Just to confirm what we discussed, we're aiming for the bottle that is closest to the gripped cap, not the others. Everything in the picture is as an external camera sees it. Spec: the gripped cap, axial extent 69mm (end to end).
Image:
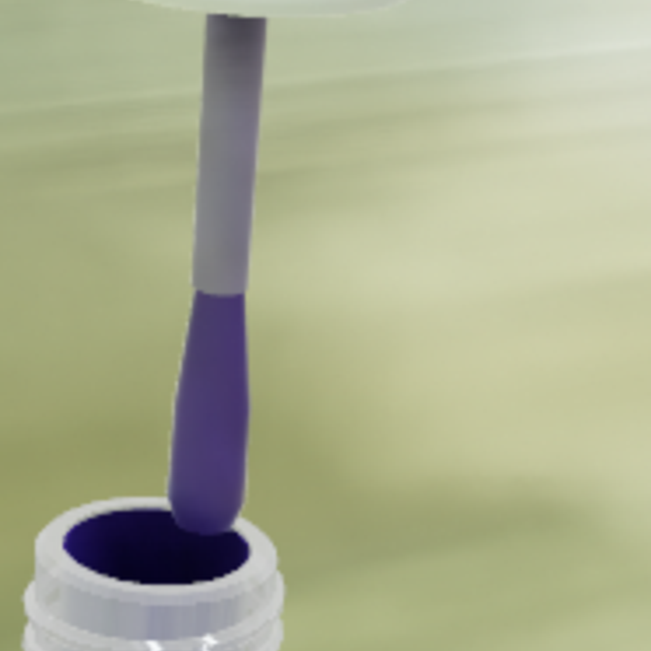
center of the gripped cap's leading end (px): [204, 523]
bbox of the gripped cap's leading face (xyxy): [165, 507, 243, 540]
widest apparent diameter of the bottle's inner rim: 182 px
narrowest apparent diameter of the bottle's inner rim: 77 px
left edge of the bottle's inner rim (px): [65, 538]
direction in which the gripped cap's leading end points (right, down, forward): [-0.09, 0.87, 0.49]
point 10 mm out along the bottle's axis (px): [166, 354]
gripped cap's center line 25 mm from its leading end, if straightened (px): [233, 26]
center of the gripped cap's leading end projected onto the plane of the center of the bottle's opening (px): [204, 532]
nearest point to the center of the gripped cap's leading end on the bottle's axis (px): [157, 535]

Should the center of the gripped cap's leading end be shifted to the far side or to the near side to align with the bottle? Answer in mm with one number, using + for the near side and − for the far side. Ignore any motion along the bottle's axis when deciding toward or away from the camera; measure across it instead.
2

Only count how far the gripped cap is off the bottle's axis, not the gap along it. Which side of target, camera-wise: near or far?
Far.
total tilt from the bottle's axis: 1 degree
